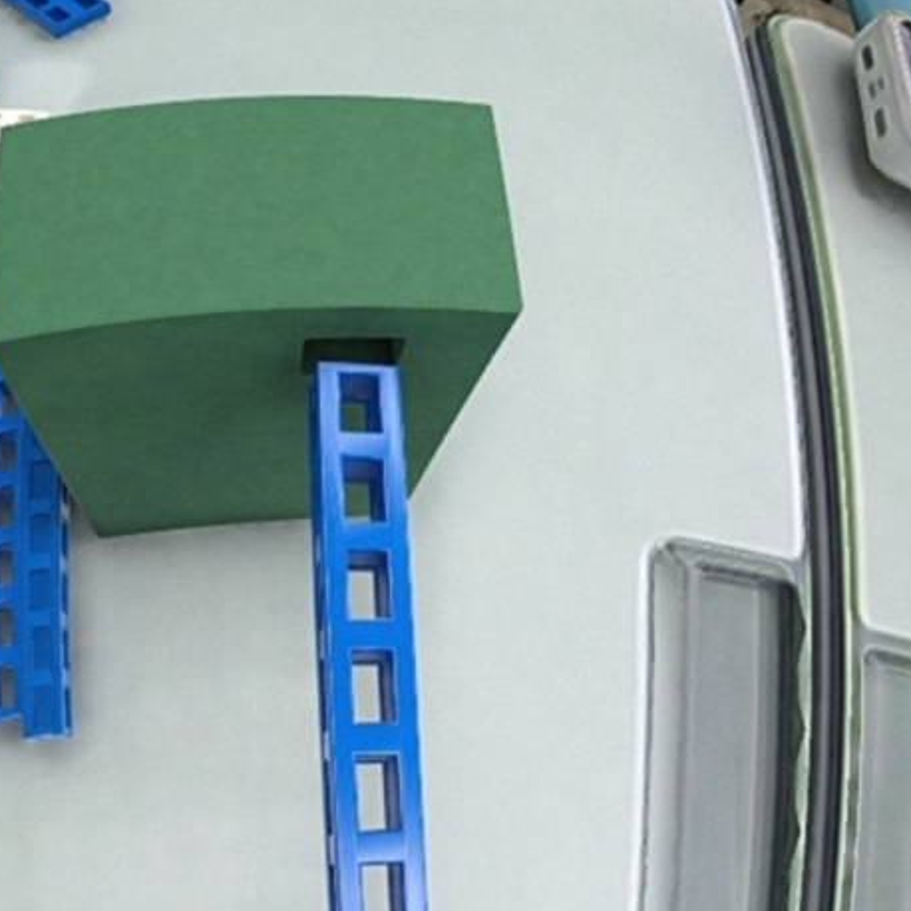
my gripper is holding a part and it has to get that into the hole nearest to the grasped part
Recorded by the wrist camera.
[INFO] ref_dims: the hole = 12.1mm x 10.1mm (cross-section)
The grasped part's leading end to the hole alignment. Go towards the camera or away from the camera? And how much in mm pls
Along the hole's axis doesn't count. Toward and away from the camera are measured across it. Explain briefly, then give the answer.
Leading end at [352, 377], hole at [351, 356]
Gap along the axis ≈ 3.9 mm
Pushed straight in, it lands at [350, 351]
Its miss has a component of 4.9 px towards the camera
Scale that way ≈ 3.55 px/mm
Offset = 4.9 / 3.55 = 1.4 mm
Answer: 1.4 mm away
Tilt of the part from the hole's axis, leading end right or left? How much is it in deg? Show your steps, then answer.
Leading end at [352, 377]
50 mm back along its center line: [370, 775]
If it were straight, that would be at [382, 776]
The difference has a component of 11.5 px left
At about 8.92 px/mm, that's 11.5 / 8.92 = 1.3 mm
Its rear end leans asin(1.3 / 50) = 1° that way, so its leading end points right
Answer: 1° right
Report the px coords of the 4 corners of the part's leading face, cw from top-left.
[316, 359], [400, 364], [385, 395], [306, 391]
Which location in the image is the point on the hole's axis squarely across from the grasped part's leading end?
[353, 382]
